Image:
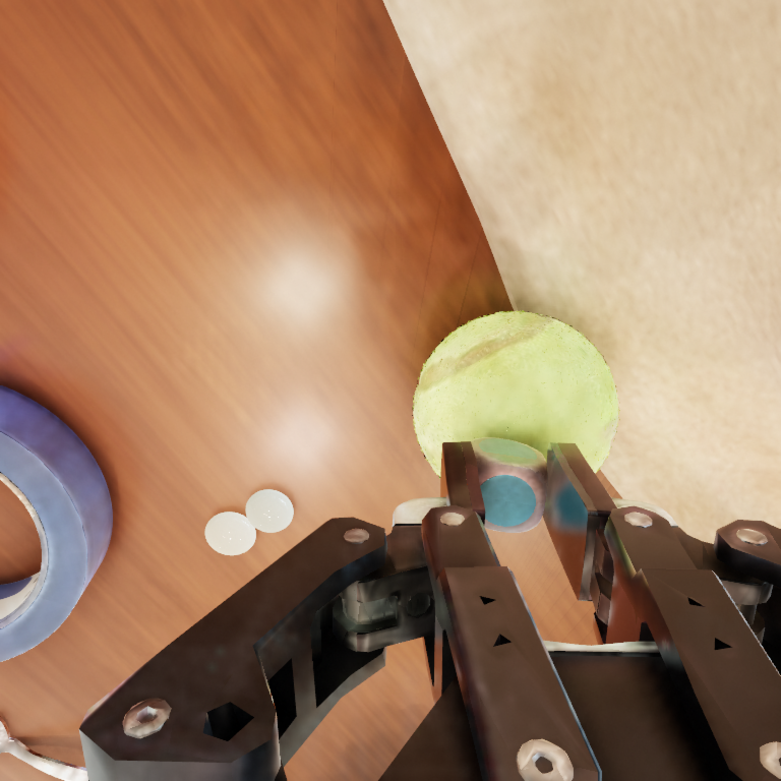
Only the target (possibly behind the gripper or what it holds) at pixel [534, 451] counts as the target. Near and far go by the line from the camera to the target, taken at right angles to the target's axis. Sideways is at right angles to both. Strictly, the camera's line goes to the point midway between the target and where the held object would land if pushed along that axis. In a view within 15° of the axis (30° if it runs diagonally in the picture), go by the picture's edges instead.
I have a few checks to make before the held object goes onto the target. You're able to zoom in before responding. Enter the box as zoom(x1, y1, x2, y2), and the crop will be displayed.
zoom(360, 370, 600, 610)
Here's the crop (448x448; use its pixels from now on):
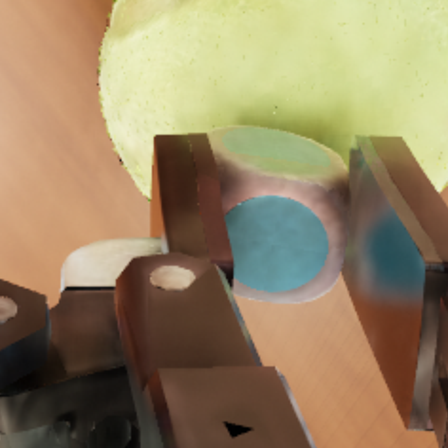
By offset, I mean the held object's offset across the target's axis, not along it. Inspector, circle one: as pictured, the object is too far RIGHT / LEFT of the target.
Left
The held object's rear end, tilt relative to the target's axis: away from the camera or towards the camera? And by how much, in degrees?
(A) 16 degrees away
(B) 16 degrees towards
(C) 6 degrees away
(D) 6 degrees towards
D
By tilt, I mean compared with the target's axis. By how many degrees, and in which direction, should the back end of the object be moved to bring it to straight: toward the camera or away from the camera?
6°, away from the camera
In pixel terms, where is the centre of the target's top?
(325, 152)
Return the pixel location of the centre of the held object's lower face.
(258, 183)
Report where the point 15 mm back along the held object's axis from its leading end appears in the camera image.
(273, 223)
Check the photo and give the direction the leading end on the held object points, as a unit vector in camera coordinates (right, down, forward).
[0.02, -0.25, 0.97]
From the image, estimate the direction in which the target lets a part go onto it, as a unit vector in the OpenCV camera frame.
[-0.01, -0.36, 0.93]
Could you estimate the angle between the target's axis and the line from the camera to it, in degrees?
29 degrees
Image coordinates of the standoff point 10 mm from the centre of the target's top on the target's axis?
(340, 184)
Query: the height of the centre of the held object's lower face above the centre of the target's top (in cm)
0.12 cm
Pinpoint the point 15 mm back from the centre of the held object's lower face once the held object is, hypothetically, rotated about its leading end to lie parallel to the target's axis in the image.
(275, 234)
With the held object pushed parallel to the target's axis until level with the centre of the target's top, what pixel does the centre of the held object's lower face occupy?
(257, 179)
